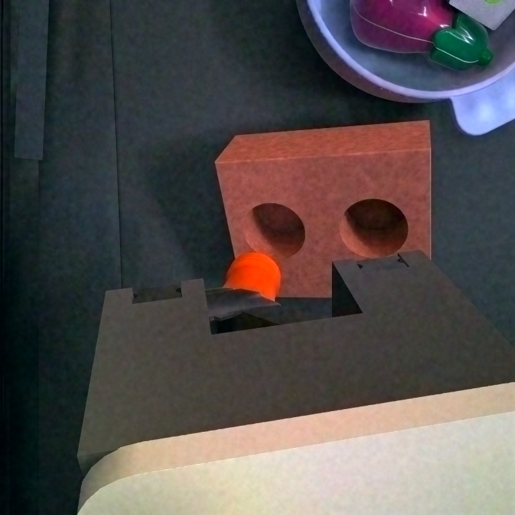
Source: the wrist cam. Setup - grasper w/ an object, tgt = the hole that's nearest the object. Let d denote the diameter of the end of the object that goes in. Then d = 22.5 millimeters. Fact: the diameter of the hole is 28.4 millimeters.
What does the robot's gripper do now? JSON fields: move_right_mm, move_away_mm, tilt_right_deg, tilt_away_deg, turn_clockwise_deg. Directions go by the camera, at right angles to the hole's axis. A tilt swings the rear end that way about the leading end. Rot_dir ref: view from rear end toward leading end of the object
{"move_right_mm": -0.1, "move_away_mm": 1.8, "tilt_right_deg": -3, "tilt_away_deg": 6, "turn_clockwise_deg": 0}
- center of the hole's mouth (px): x=273, y=231
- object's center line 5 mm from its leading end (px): x=253, y=281
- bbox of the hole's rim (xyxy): [242, 203, 305, 259]
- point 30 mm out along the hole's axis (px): x=257, y=268
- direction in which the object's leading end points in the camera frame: [0.15, -0.46, 0.88]
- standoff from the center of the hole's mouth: 37 mm
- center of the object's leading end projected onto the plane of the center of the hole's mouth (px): x=275, y=228
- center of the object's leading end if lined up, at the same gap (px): x=253, y=277
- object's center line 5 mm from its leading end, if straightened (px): x=251, y=281
